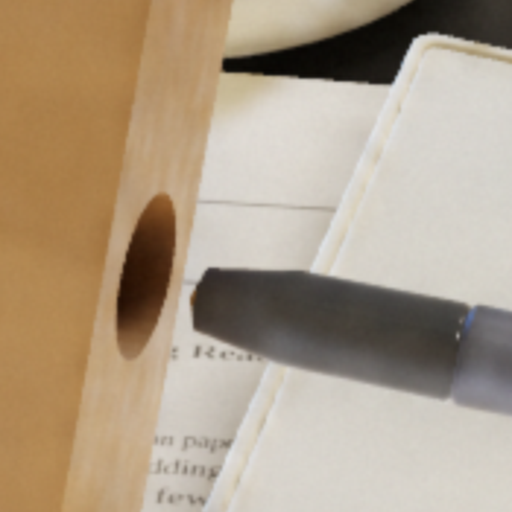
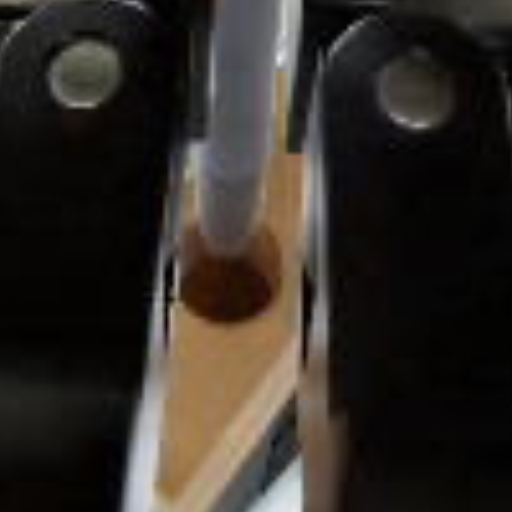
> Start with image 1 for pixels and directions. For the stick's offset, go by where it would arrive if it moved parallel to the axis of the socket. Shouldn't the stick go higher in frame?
Yes

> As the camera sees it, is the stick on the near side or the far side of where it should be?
the far side

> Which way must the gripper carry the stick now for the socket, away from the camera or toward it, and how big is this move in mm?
Toward the camera, 1 mm.

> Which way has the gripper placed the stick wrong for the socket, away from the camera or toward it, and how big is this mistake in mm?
Away from the camera, 1 mm.
